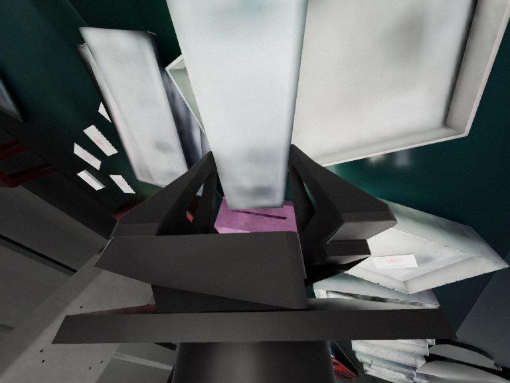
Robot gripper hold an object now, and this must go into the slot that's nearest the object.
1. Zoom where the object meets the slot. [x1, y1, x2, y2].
[130, 10, 400, 280]
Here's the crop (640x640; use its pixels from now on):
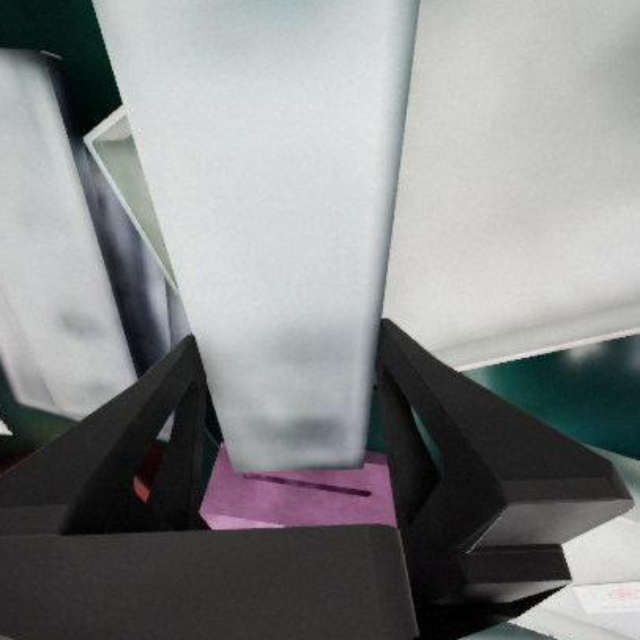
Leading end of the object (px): [298, 469]
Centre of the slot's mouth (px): [306, 484]
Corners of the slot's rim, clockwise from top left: [244, 472], [371, 491], [371, 497], [242, 477]
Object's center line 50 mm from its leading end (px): [290, 384]
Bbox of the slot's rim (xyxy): [242, 472, 371, 497]
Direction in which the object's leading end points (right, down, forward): [0.06, 0.69, 0.72]
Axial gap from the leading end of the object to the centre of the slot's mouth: 6.7 mm
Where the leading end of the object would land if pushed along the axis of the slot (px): [298, 475]
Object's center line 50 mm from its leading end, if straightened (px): [294, 406]
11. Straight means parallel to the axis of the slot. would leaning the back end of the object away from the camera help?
no
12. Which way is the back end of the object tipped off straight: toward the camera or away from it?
The back end is tipped away from the camera.
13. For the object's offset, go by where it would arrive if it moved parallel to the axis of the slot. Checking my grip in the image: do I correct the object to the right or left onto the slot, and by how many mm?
Right, 3.3 mm
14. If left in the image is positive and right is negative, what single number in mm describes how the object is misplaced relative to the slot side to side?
+3.3 mm
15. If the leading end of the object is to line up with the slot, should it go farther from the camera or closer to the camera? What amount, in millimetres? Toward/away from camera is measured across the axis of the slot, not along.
Closer, 5.1 mm
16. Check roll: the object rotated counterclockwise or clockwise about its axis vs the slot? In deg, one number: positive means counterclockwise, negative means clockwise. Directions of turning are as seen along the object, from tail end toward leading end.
10
